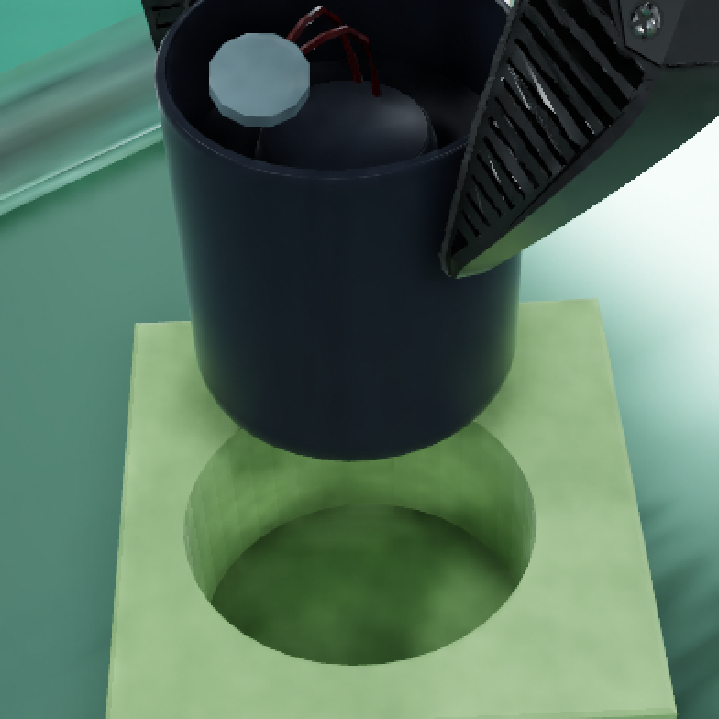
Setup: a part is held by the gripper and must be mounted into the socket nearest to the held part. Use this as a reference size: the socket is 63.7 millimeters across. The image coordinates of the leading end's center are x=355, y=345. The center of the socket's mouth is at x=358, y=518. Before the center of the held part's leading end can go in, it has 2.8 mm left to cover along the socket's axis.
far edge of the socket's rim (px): x=351, y=390
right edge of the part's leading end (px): x=513, y=336
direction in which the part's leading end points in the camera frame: [0.07, 0.66, 0.75]
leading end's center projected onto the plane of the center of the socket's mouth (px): x=356, y=355
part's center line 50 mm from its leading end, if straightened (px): x=344, y=143
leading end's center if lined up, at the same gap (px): x=357, y=508
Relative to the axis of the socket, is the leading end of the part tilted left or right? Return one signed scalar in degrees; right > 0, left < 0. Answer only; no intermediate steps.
0
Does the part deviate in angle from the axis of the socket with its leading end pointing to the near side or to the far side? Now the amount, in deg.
0°
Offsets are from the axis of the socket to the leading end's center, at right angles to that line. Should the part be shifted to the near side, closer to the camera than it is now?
Yes
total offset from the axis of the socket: 41.4 mm
